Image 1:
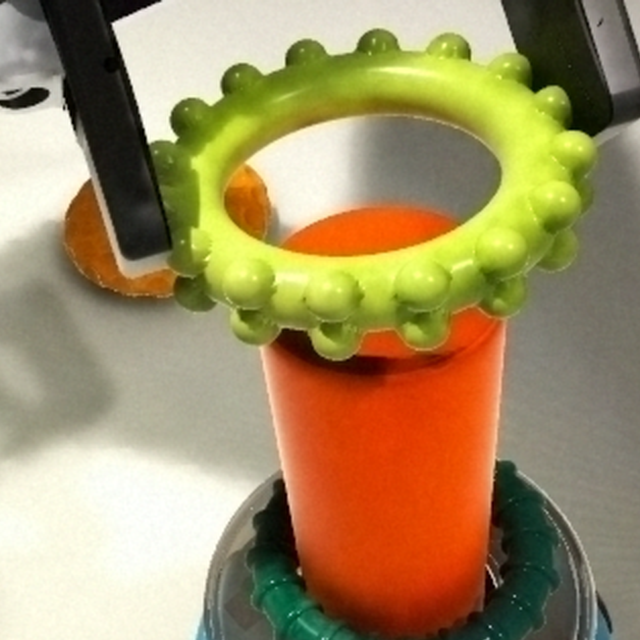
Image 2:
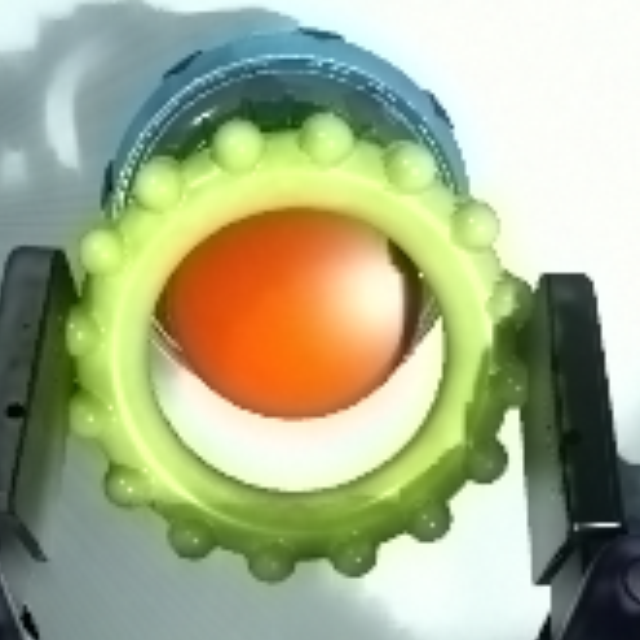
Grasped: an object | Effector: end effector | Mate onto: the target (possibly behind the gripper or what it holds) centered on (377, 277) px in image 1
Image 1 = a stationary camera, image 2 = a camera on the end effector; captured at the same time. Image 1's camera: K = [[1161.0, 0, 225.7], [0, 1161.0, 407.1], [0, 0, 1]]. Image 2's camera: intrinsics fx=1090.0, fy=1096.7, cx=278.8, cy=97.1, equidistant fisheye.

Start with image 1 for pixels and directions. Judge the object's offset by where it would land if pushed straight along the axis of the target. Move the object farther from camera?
No
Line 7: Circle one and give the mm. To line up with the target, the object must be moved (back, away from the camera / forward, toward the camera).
Forward, toward the camera, 4.5 mm
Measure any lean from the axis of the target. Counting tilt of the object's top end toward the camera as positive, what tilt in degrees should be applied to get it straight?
2°
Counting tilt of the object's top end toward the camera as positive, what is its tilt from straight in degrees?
-2°
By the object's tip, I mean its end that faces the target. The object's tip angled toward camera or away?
toward
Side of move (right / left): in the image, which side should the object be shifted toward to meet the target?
Right
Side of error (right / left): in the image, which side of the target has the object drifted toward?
Left
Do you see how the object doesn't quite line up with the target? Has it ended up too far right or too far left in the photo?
It's ended up too far left.
